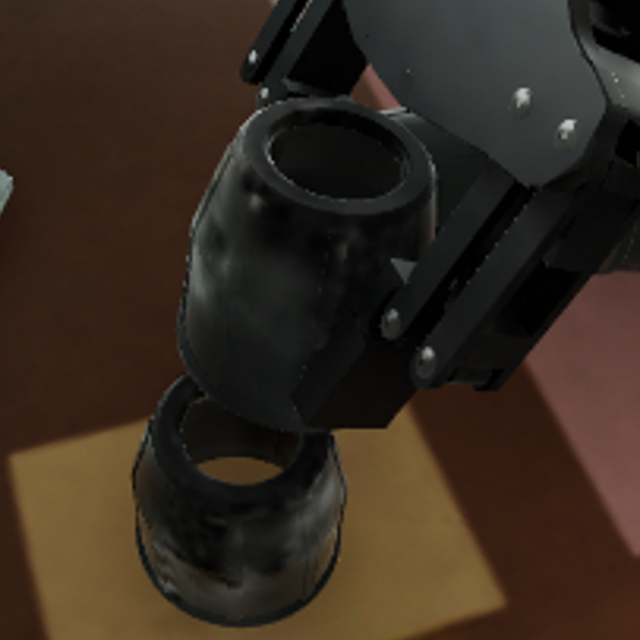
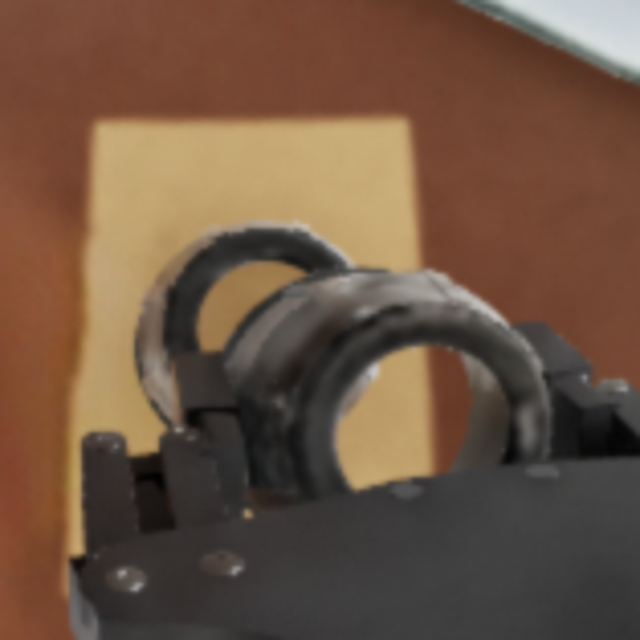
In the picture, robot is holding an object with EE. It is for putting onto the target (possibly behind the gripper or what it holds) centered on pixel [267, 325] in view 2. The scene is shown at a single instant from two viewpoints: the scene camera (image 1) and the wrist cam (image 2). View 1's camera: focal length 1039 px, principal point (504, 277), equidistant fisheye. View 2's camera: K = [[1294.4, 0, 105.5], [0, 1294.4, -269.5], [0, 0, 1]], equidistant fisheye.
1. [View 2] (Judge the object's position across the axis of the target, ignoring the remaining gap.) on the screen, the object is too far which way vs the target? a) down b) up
a
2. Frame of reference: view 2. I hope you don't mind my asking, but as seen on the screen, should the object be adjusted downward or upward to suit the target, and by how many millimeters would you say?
Upward, 15.0 mm
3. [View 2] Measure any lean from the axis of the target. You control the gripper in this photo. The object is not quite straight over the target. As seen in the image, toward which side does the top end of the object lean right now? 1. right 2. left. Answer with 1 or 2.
1
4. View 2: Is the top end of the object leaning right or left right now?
Right
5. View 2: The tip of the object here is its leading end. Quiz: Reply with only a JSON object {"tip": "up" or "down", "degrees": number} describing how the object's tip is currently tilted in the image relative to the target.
{"tip": "up", "degrees": 6.6}
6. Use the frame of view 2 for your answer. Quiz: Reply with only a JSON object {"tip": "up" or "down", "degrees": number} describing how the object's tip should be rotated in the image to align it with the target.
{"tip": "down", "degrees": 6.6}
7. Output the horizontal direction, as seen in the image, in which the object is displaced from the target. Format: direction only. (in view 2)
right
